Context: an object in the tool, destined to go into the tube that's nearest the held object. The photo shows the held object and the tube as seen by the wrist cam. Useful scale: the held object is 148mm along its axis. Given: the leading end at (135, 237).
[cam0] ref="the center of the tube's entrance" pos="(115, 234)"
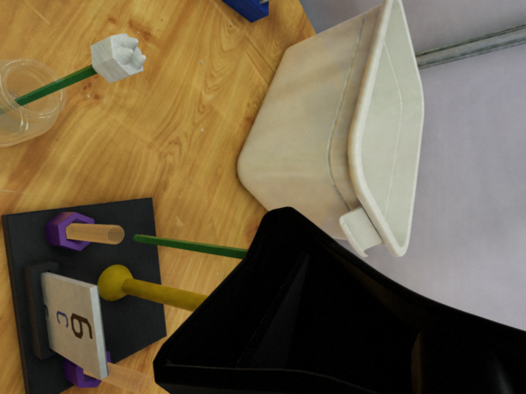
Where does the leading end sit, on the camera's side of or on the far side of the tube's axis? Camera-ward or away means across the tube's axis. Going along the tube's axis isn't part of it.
far side

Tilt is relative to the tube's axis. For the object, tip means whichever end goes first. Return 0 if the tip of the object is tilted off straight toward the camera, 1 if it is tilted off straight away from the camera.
1

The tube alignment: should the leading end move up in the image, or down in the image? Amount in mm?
up, 0.8 mm

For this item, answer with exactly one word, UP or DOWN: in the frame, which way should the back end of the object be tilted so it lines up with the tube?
UP

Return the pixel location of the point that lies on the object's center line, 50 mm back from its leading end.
(180, 244)

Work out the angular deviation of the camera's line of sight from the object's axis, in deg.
29°

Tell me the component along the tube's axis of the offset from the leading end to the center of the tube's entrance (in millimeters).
7.0 mm

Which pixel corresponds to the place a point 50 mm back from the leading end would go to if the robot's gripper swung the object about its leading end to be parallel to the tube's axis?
(184, 241)
